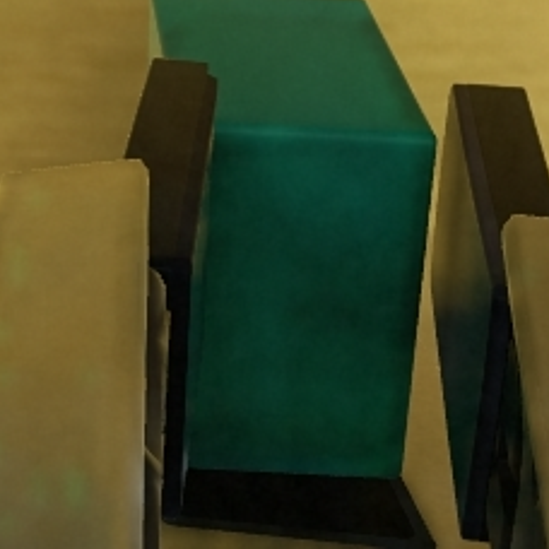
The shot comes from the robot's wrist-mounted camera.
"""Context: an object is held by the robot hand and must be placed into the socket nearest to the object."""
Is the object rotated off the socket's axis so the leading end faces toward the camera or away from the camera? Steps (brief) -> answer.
If it were straight, the object would be seen about 68° from end-on
It's seen about 55° from end-on
Its rear end leans 68 - 55 = 13° toward the camera, so its leading end points away from the camera
Answer: Away
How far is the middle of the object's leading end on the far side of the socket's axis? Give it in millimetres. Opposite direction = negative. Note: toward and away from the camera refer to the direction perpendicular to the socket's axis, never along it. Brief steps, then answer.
Leading end at (259, 374), socket at (270, 451)
Gap along the axis ≈ 10.7 mm
Pushed straight in, it lands at (249, 475)
Its miss has a component of 26.2 px toward the camera
Scale that way ≈ 4.35 px/mm
Offset = 26.2 / 4.35 = 6.0 mm
Answer: -6.0
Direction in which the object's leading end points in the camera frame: [-0.03, 0.93, 0.36]
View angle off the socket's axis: 66 degrees
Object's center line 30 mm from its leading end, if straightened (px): (289, 76)
